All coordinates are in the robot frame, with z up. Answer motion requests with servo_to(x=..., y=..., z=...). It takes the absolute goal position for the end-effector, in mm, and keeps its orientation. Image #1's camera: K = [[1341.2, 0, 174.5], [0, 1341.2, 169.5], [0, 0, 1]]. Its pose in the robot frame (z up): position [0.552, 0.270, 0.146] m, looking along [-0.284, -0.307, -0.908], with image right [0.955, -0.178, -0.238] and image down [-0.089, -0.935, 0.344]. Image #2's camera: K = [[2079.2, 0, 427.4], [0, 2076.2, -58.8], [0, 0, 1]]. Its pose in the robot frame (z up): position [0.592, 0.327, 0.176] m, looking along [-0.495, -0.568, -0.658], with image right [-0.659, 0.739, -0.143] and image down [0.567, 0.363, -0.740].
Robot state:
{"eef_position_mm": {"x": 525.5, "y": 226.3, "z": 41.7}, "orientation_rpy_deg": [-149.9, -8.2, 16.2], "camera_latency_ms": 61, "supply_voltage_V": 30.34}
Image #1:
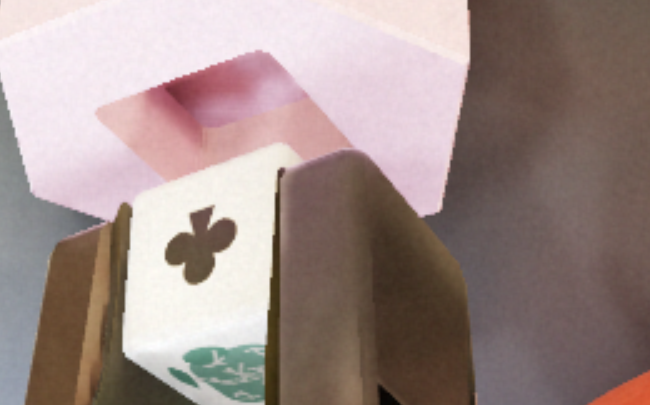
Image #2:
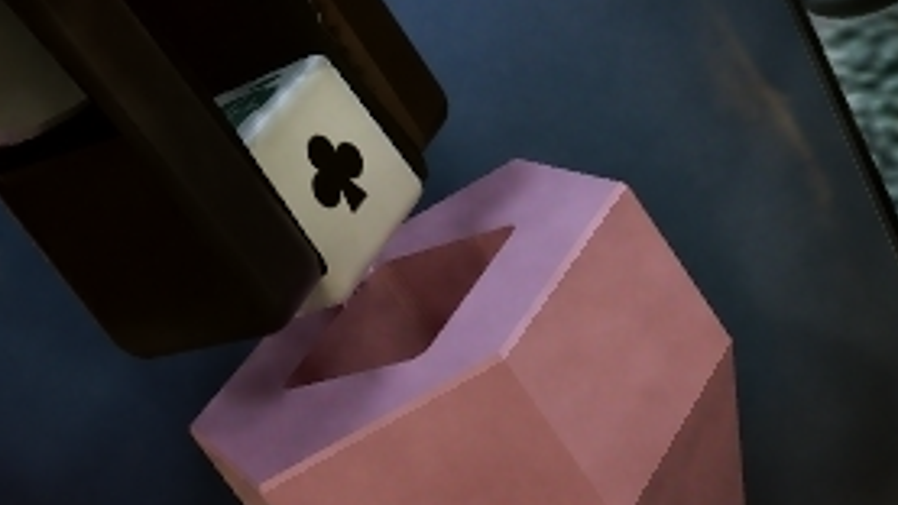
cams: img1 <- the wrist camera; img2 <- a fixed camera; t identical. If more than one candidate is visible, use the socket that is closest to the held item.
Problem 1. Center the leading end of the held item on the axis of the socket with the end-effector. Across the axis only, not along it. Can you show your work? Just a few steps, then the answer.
Now at {"x": 525.5, "y": 226.3, "z": 41.7}
Move by {"x": -2.1, "y": 2.0, "z": 1.5}
x: 525.5 - 2.1 = 523.4
y: 226.3 + 2.0 = 228.3
z: 41.7 + 1.5 = 43.2
Final answer: servo_to(x=523.4, y=228.3, z=43.2)

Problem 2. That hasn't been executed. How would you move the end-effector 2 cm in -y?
servo_to(x=525.5, y=206.3, z=41.7)
